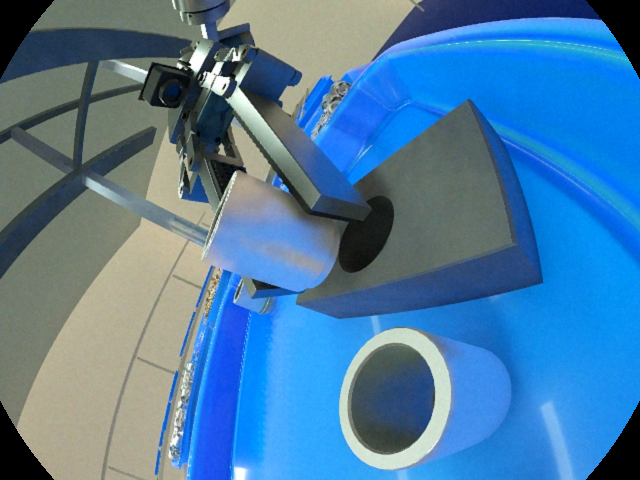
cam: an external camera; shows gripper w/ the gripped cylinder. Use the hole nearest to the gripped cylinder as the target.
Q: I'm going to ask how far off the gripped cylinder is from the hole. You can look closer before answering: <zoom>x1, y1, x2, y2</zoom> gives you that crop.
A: <zoom>200, 160, 460, 420</zoom>
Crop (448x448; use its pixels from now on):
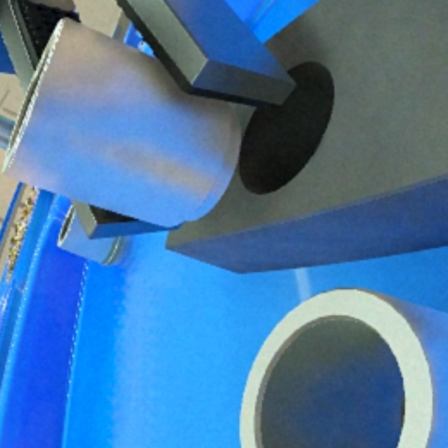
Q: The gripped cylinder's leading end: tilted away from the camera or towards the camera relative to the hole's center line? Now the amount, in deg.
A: 6° away
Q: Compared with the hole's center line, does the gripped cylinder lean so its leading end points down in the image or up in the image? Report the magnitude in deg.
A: 3° up
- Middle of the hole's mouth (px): (281, 125)
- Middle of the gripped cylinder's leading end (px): (203, 161)
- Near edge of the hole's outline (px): (322, 139)
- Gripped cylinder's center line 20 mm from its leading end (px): (96, 120)
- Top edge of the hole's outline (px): (313, 61)
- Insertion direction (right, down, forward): [0.84, 0.41, 0.36]
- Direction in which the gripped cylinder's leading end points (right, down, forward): [0.82, 0.34, 0.46]
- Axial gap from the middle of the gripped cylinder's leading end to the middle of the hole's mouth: 11.7 mm
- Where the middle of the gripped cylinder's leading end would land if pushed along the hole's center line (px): (257, 186)
